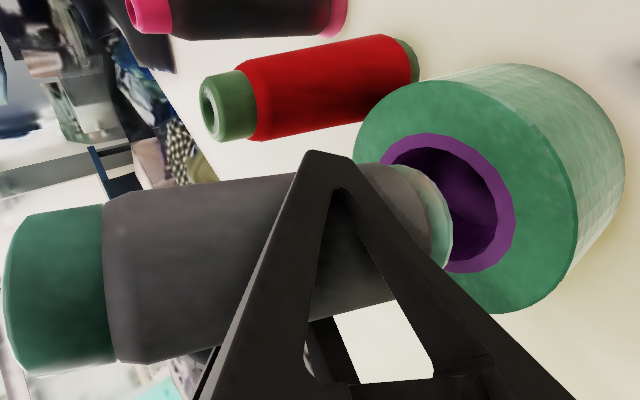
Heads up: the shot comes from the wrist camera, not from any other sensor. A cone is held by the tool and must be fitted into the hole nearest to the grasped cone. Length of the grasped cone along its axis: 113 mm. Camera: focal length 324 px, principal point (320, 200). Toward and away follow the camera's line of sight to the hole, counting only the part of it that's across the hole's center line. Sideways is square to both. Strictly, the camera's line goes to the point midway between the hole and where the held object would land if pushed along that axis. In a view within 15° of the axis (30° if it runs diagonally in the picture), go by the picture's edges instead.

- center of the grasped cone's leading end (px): (400, 224)
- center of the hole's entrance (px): (432, 205)
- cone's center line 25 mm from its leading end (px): (348, 232)
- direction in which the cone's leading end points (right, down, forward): [0.87, -0.07, 0.49]
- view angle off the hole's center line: 42°
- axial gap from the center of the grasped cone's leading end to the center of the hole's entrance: 2.1 cm
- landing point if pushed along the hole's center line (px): (432, 206)
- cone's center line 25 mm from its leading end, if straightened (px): (354, 251)

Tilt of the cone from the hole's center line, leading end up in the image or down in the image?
down

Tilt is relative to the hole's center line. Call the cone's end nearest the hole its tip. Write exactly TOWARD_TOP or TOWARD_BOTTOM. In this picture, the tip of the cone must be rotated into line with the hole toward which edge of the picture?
TOWARD_TOP
